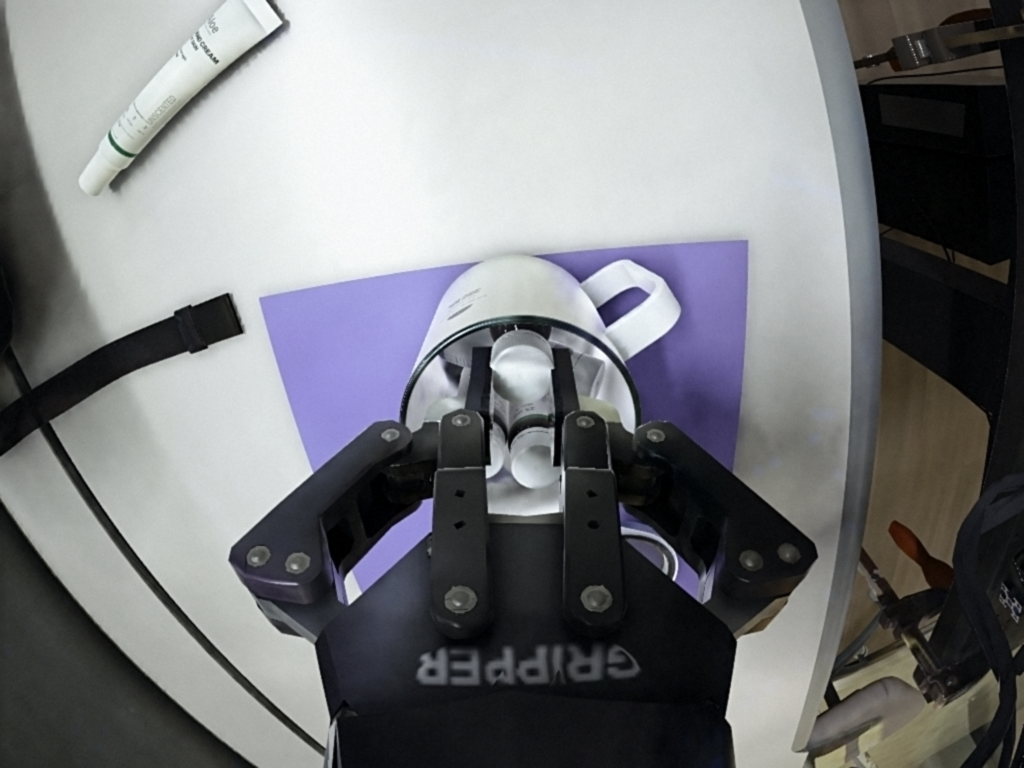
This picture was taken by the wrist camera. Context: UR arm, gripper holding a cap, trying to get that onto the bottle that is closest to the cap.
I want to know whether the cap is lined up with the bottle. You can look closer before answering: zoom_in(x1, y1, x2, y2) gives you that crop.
zoom_in(470, 290, 580, 400)
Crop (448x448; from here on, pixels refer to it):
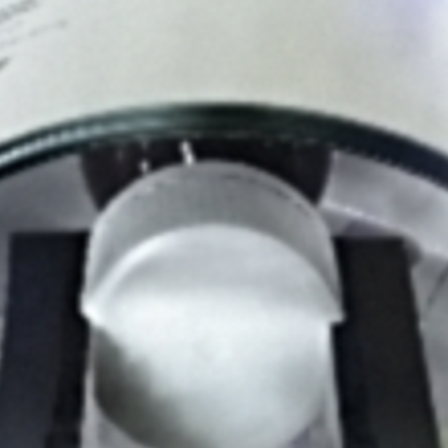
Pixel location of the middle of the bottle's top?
(210, 184)
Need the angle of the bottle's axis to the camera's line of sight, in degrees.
20°
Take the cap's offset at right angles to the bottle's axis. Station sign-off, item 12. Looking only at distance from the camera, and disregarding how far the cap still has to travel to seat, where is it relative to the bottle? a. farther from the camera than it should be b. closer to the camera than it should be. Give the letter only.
a
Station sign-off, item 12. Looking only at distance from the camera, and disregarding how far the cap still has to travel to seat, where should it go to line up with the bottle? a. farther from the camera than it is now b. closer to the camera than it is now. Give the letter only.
b
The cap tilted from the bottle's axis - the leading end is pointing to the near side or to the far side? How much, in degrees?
Near side, 1°
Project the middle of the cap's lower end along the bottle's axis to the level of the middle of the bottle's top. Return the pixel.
(206, 233)
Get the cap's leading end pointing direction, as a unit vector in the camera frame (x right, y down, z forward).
[0.00, -0.44, 0.90]
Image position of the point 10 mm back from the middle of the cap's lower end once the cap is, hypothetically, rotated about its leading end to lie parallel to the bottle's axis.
(213, 329)
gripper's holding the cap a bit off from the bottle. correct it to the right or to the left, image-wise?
to the right
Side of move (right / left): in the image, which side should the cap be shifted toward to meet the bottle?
Right
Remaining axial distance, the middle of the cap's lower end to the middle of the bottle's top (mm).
11 mm
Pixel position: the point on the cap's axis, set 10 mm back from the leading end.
(211, 330)
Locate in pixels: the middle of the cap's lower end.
(209, 280)
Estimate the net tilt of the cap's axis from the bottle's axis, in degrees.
1°
